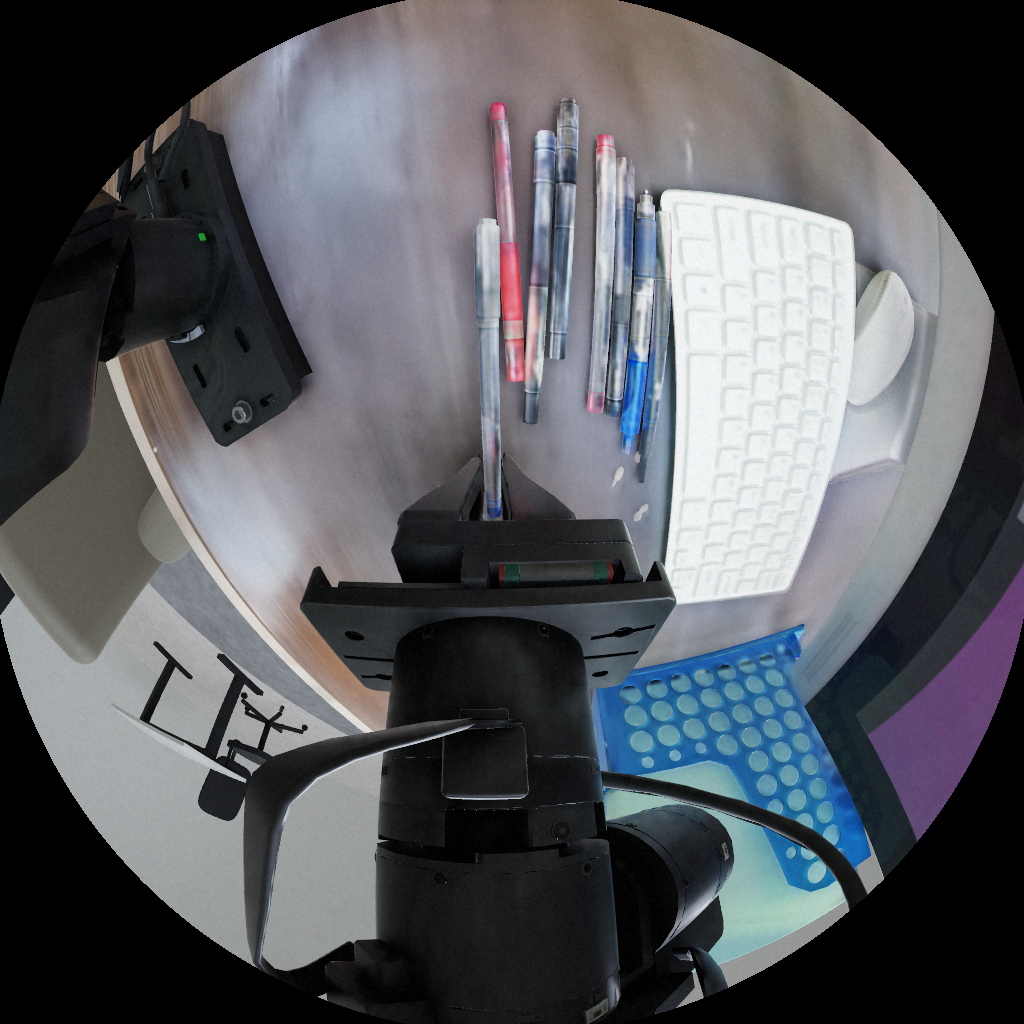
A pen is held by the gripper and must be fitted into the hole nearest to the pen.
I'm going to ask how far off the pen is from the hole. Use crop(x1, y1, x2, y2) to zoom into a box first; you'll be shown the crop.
crop(430, 440, 530, 540)
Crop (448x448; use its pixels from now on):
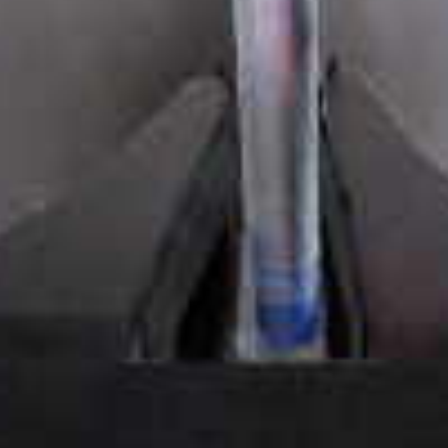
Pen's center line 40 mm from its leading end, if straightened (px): [276, 24]
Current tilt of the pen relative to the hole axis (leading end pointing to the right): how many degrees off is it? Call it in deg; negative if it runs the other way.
0
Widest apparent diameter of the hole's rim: 77 px
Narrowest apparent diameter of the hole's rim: 44 px
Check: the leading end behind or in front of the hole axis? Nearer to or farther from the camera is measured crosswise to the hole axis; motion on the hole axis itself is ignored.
In front
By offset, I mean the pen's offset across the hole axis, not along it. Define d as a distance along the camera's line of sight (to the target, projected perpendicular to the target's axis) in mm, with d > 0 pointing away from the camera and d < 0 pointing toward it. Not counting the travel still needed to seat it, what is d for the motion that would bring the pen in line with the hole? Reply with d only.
3.2
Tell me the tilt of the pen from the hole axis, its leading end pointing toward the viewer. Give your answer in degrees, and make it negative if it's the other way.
-2
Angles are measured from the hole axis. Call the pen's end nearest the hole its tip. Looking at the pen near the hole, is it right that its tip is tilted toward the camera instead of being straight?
No
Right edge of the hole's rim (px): [312, 338]
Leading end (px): [287, 333]
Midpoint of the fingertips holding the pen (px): [278, 121]
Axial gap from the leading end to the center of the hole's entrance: 3.1 mm
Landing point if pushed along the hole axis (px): [288, 354]
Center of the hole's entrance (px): [273, 339]
